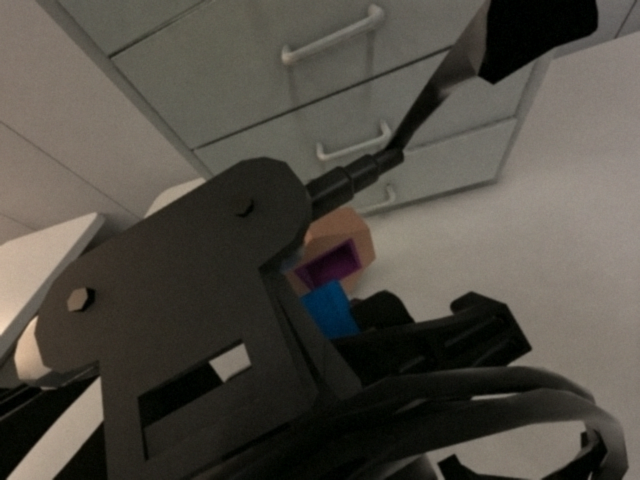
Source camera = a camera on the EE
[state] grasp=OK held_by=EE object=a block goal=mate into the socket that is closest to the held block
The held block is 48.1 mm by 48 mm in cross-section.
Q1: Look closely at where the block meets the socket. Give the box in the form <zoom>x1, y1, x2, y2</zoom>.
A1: <zoom>210, 200, 380, 370</zoom>
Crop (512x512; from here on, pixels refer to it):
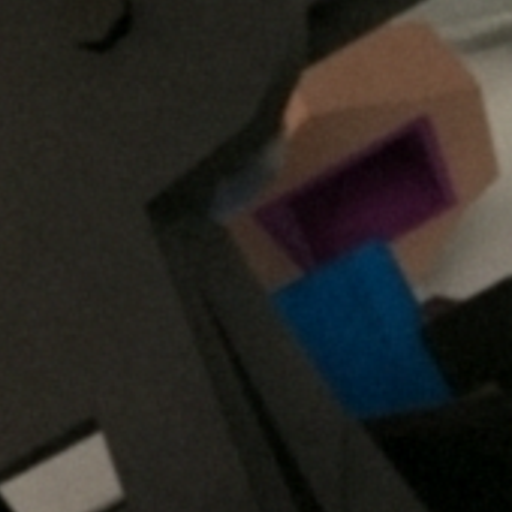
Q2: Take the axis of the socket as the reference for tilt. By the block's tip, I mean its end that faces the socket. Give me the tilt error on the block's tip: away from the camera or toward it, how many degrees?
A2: Toward the camera, 5°
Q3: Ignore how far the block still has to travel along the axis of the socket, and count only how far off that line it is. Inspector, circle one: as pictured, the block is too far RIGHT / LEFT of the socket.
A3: Left
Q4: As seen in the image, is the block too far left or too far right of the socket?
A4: Too far left
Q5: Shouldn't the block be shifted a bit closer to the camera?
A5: Yes
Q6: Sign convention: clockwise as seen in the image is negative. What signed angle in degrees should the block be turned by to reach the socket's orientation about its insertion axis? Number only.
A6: 5
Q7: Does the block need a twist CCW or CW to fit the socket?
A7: It needs a 5° twist CCW.
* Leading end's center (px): [320, 303]
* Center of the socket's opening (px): [366, 208]
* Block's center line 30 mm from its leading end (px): [364, 402]
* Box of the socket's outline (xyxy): [266, 125, 447, 276]
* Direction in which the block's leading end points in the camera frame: [-0.40, -0.72, 0.57]
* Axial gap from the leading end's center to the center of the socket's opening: 19.3 mm
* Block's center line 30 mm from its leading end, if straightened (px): [364, 399]
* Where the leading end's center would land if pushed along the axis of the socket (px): [297, 250]
